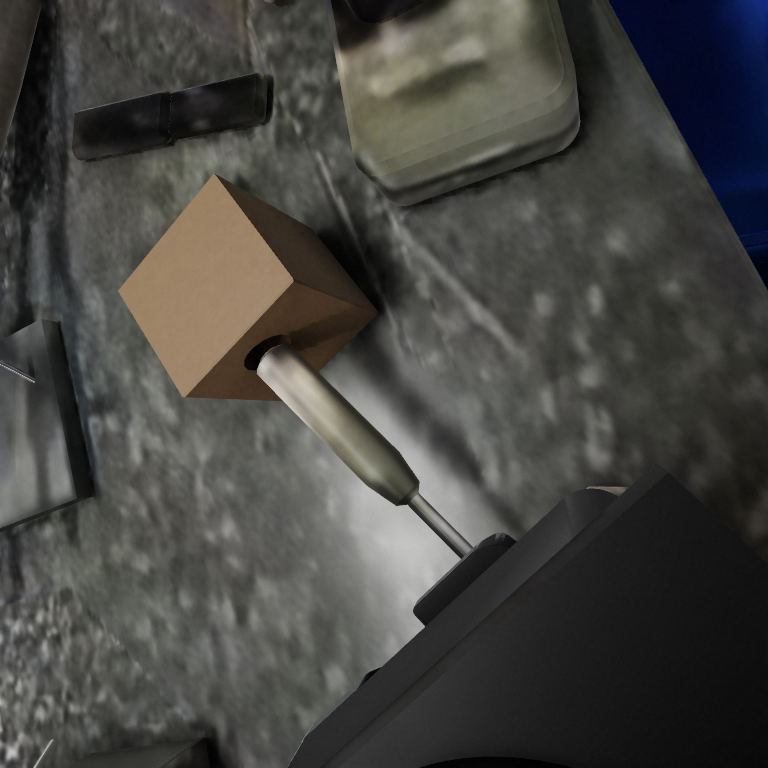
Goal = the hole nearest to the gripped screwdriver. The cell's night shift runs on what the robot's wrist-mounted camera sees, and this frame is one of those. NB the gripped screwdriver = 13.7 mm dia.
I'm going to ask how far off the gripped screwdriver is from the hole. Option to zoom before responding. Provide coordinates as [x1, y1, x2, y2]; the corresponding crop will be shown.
[170, 310, 390, 530]
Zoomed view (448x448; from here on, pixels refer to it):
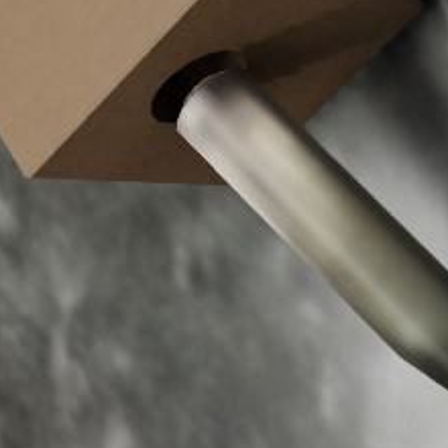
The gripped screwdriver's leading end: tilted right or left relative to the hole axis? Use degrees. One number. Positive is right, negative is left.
-10
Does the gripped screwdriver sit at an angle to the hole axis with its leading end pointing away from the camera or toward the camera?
Toward
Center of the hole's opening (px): x=199, y=87
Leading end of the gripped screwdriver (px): x=203, y=92
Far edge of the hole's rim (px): x=213, y=107
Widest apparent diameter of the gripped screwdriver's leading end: 80 px
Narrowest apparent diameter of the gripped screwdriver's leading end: 31 px
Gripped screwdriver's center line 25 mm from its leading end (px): x=314, y=203
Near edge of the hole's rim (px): x=184, y=65
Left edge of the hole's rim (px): x=152, y=117
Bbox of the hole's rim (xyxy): [150, 49, 246, 123]
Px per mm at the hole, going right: 6.5
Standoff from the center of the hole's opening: 1.2 mm
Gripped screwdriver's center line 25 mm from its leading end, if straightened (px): x=290, y=218
